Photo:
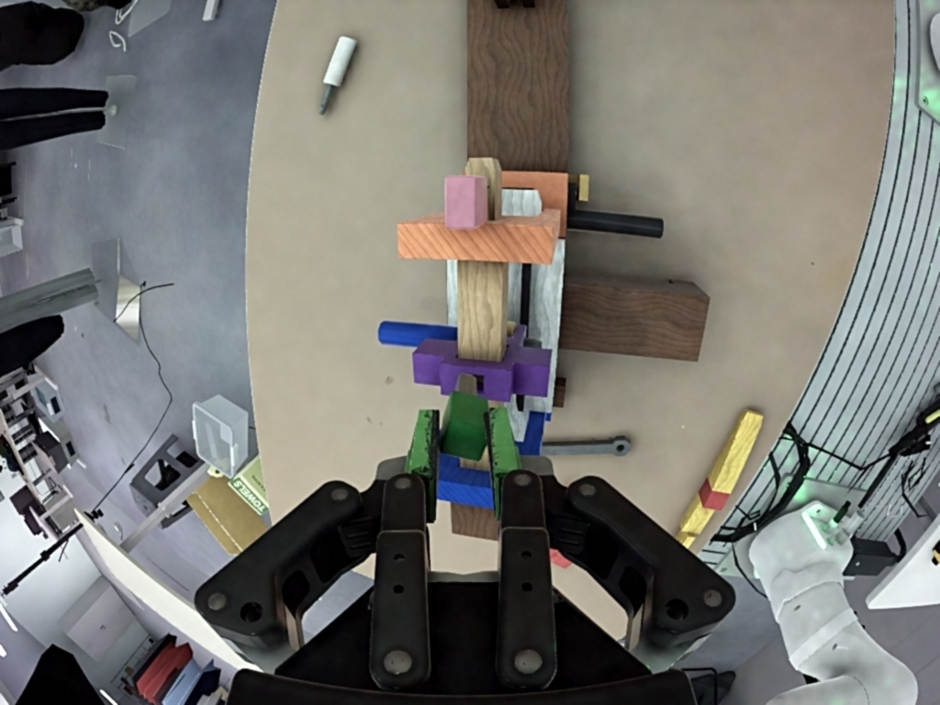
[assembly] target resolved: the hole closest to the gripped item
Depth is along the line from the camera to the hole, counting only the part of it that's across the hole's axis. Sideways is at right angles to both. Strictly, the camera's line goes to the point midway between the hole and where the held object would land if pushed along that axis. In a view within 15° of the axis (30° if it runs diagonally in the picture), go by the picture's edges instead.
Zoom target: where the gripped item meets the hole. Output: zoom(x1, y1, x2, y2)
zoom(420, 350, 520, 450)
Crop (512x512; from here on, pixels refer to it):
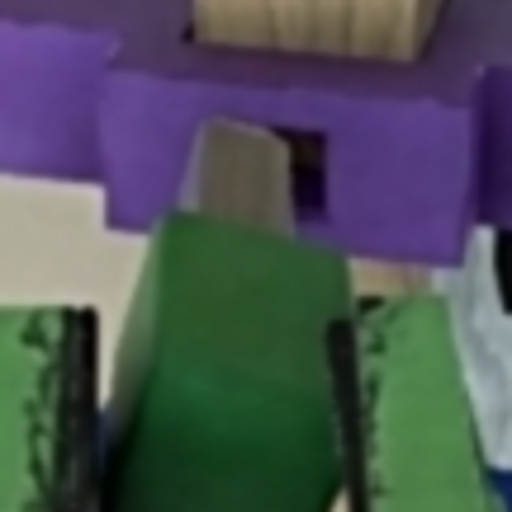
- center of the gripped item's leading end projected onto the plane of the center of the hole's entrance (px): [257, 102]
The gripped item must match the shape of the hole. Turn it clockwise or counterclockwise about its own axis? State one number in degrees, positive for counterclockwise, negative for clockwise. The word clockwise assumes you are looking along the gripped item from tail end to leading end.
17
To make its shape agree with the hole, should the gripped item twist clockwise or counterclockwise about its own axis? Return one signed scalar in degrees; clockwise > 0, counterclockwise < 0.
-17
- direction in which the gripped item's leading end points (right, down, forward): [-0.01, -0.40, 0.92]
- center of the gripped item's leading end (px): [233, 145]
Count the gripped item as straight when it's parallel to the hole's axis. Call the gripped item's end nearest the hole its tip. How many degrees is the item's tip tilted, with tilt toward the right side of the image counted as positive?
-13°
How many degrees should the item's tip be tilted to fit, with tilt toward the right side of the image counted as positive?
13°
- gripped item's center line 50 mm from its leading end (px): [232, 463]
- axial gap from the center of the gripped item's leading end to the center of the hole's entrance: 9 mm
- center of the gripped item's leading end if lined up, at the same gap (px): [257, 217]
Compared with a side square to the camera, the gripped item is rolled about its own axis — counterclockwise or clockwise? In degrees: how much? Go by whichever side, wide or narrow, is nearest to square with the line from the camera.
clockwise, 16 degrees
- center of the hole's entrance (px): [280, 171]
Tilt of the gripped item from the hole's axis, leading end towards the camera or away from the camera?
away
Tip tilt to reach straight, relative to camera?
6° toward the camera.
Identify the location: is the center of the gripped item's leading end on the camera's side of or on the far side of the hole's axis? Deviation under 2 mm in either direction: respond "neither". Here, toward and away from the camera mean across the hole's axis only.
camera's side
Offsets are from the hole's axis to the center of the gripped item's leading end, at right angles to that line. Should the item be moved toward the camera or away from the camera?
away from the camera
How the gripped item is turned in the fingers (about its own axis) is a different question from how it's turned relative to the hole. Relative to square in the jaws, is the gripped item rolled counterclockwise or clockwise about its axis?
clockwise
